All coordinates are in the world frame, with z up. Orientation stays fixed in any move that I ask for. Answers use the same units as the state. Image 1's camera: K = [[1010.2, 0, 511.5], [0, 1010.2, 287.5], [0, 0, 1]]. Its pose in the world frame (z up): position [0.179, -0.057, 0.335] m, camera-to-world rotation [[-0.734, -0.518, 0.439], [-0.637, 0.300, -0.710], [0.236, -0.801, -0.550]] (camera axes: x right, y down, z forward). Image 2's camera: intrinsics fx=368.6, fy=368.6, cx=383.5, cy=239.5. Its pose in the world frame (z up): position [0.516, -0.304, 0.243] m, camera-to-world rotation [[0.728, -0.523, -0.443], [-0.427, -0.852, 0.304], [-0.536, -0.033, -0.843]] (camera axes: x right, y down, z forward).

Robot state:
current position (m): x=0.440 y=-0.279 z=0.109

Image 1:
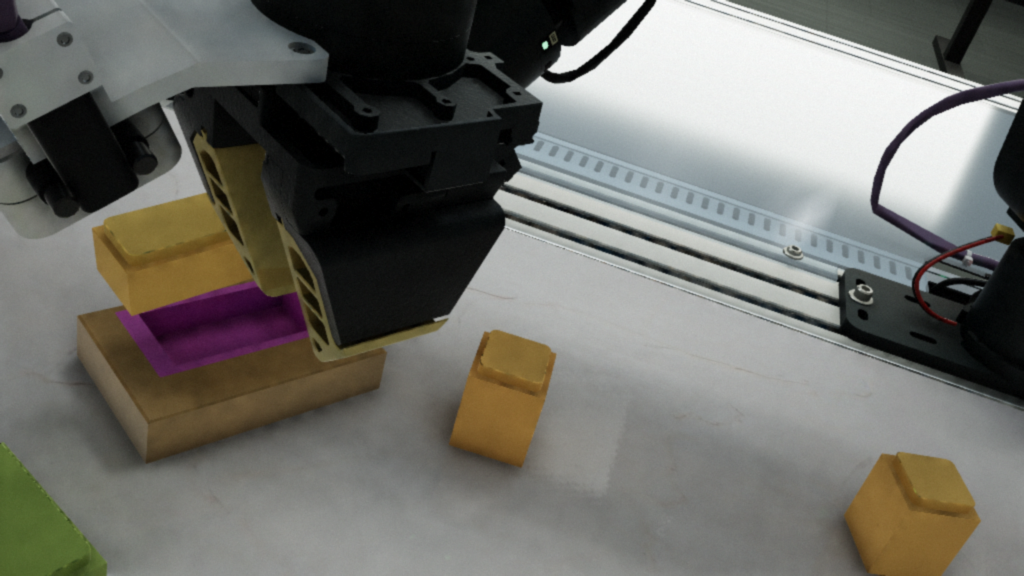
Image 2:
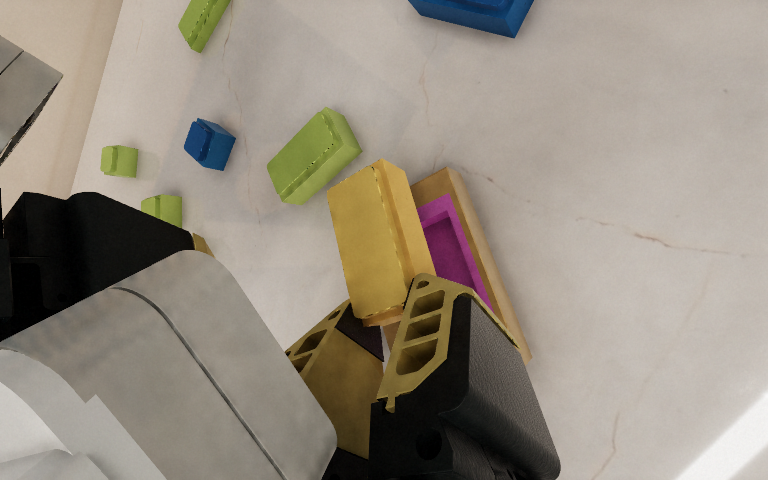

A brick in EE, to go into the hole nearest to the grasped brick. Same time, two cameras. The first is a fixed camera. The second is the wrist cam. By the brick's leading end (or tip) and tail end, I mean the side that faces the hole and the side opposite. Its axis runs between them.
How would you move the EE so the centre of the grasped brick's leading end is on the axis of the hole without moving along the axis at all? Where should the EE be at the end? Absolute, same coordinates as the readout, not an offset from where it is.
x=0.438 y=-0.298 z=0.109
